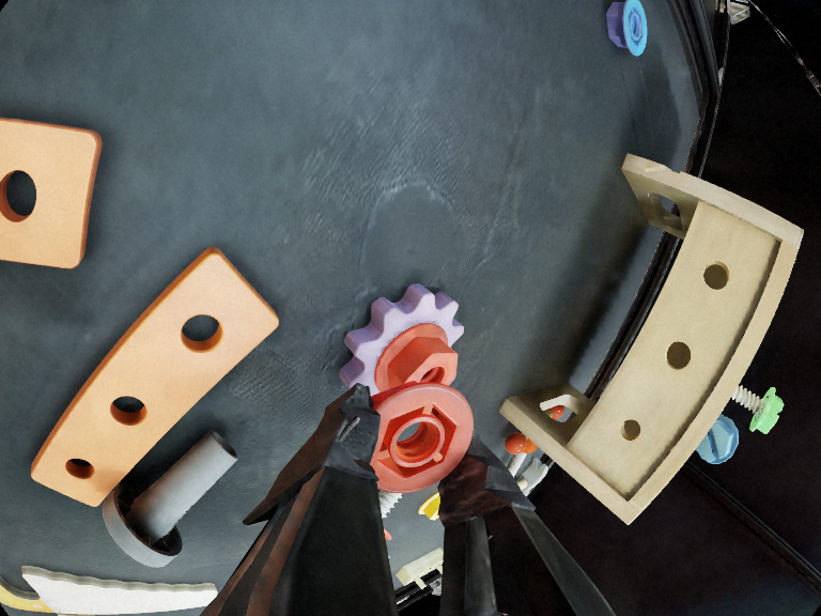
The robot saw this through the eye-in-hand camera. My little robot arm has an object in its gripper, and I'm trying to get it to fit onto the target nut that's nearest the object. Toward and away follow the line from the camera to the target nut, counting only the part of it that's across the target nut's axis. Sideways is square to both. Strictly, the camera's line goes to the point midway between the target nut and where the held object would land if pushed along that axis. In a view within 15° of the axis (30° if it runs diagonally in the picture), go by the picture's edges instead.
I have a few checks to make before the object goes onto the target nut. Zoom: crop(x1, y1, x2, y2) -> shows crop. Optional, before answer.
crop(230, 260, 540, 570)
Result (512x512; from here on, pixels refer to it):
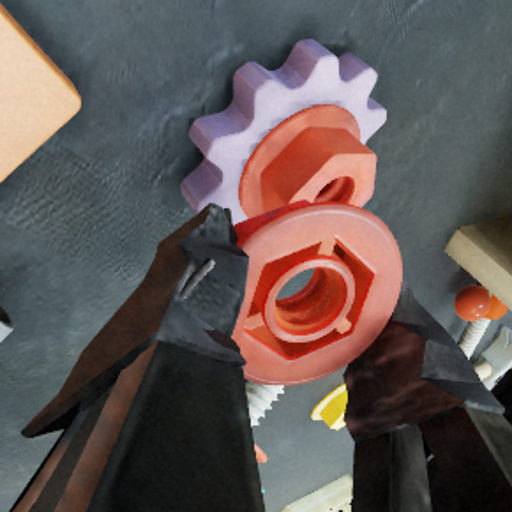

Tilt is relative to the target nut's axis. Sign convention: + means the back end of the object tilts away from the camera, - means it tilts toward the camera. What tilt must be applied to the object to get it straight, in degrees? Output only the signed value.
+24

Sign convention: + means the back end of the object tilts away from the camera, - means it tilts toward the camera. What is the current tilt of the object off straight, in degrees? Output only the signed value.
-24

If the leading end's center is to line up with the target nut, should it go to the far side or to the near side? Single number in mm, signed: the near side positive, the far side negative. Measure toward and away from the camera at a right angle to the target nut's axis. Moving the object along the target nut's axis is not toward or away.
-19.8

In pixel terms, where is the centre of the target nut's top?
(333, 199)

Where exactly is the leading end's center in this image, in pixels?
(282, 268)

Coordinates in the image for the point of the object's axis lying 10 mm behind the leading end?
(305, 295)

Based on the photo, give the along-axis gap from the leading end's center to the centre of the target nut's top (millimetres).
15.4

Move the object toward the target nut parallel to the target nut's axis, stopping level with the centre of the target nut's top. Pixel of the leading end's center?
(238, 214)
